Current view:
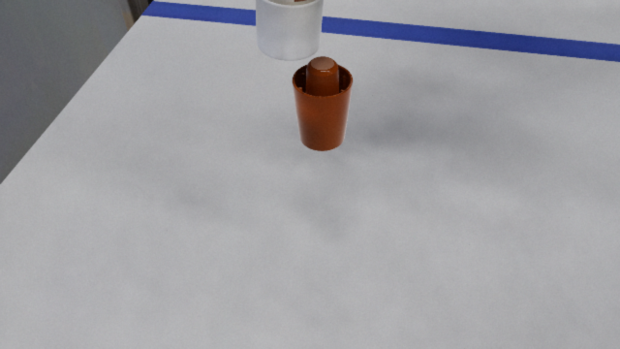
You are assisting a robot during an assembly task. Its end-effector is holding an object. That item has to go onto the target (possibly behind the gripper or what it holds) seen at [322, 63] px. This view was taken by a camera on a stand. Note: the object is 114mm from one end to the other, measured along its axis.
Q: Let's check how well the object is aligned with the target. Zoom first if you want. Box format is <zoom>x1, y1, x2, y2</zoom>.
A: <zoom>220, 0, 360, 140</zoom>
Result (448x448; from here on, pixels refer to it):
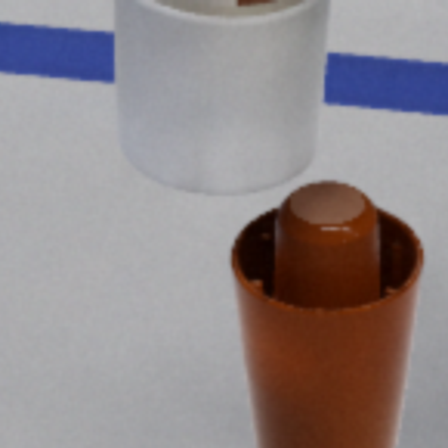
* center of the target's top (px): (327, 203)
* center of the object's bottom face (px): (218, 138)
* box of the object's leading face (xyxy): [116, 84, 319, 197]
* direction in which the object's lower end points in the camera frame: [-0.06, 0.68, 0.73]
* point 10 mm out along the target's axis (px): (327, 104)
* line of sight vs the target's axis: 55.7 deg
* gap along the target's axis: 6 mm
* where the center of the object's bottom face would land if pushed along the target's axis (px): (220, 193)
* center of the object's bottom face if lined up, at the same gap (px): (327, 148)
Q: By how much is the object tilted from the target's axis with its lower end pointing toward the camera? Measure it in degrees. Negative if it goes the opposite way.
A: -0.3
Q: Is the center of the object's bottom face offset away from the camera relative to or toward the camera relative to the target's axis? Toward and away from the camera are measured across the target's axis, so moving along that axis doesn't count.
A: away
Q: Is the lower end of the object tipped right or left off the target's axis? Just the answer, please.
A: left
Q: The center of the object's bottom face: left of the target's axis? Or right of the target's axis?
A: left
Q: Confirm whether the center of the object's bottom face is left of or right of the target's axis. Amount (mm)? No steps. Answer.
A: left, 10 mm
